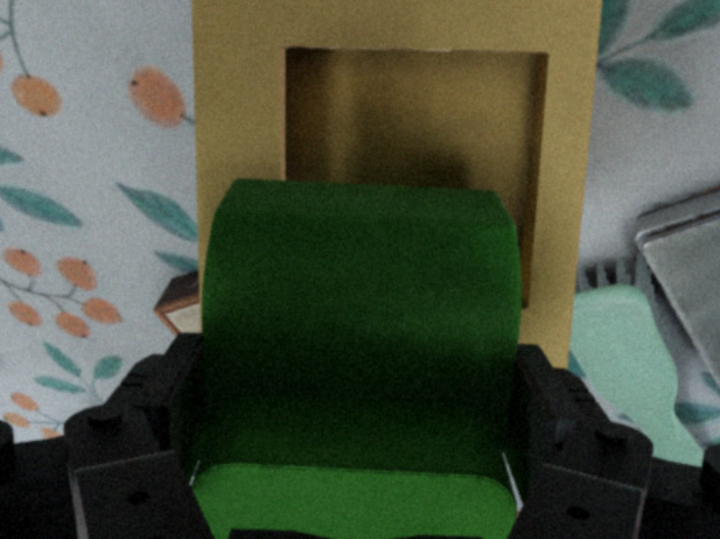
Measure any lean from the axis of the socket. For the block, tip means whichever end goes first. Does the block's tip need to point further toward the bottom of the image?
Yes
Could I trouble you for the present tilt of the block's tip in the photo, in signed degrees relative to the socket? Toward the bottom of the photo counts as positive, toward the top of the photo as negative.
-7°
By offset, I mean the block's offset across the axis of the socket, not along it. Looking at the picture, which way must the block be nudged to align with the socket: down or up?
Up
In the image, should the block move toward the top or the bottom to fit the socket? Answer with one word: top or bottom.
top
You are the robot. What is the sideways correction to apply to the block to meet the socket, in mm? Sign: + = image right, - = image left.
+13 mm
